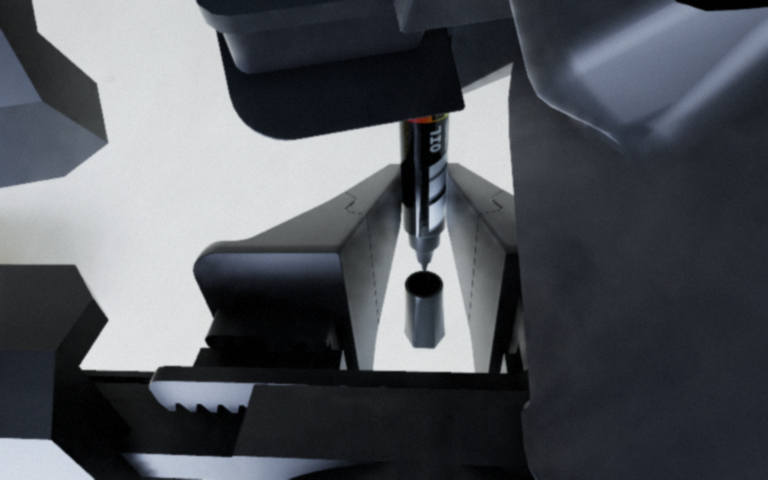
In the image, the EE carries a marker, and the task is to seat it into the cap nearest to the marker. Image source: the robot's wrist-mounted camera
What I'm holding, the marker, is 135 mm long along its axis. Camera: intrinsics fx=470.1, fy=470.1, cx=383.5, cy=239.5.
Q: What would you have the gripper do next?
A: It's lined up and straight, so slide it straight in.

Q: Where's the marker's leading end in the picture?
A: [424, 270]

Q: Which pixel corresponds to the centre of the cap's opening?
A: [423, 283]

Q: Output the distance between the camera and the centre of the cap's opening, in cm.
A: 18.0 cm

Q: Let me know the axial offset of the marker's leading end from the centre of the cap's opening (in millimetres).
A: 5.4

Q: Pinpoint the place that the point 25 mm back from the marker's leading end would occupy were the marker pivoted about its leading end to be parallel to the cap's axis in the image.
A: [423, 218]

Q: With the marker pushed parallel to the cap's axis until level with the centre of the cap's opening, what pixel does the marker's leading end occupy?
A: [424, 280]

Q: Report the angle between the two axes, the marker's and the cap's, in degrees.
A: 1
